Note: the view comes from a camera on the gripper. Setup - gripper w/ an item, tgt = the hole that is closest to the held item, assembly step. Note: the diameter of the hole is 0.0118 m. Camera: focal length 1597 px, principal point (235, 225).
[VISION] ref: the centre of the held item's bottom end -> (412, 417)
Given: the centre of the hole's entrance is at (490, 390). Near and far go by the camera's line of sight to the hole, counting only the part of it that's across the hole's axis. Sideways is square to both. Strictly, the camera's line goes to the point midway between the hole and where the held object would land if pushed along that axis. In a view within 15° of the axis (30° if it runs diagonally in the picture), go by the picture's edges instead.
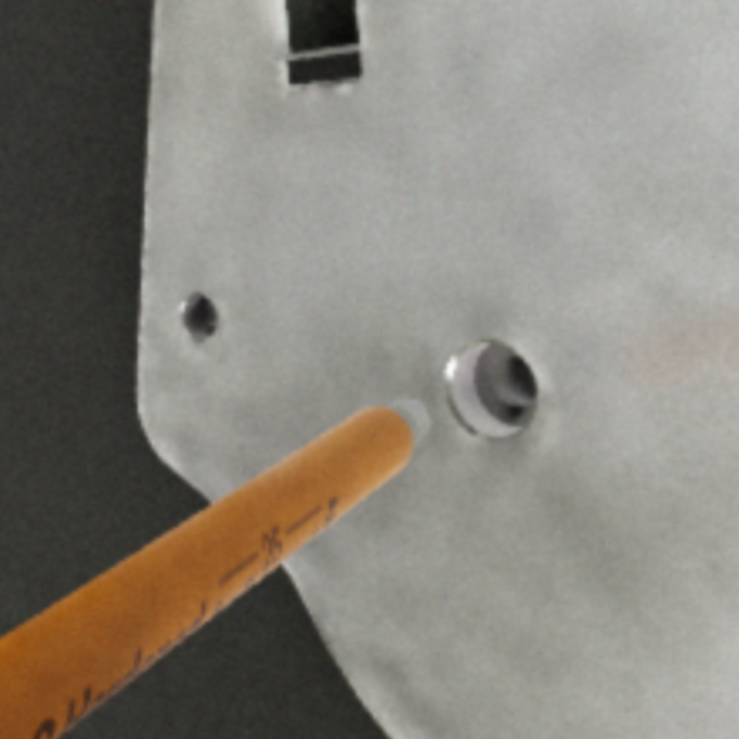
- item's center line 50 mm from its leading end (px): (232, 544)
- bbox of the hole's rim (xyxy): [448, 343, 534, 437]
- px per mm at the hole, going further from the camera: 7.0
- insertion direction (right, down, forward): [0.60, -0.09, 0.79]

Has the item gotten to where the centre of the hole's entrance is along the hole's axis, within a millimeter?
no
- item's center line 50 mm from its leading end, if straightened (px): (129, 519)
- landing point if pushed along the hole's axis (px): (491, 389)

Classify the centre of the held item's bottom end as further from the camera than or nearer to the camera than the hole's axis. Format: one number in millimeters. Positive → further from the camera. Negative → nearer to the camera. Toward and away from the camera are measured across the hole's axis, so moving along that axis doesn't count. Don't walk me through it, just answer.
-0.1

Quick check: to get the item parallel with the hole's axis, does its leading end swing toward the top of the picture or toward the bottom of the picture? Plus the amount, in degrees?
down, 5.8°

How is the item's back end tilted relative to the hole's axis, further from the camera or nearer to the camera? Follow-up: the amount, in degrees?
nearer, 11.1°

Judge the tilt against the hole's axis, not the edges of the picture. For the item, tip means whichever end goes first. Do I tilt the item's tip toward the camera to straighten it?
Yes.
